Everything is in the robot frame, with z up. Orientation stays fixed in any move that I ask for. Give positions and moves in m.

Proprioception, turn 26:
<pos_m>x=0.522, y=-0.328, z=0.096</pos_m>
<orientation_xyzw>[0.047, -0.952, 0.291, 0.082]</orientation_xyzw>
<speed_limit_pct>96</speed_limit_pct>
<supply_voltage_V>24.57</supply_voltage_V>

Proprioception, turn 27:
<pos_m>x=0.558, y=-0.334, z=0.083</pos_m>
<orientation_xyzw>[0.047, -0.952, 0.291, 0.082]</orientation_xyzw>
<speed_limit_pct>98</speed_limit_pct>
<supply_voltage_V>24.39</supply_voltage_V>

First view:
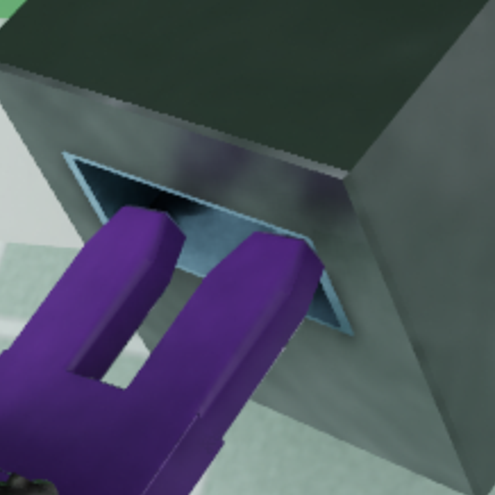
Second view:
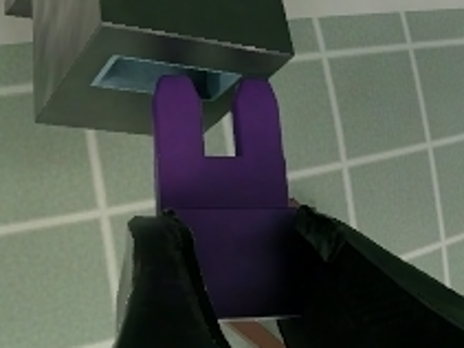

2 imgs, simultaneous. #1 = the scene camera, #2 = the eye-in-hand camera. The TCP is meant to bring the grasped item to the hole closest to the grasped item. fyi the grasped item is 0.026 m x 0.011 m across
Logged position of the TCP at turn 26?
x=0.522, y=-0.328, z=0.096
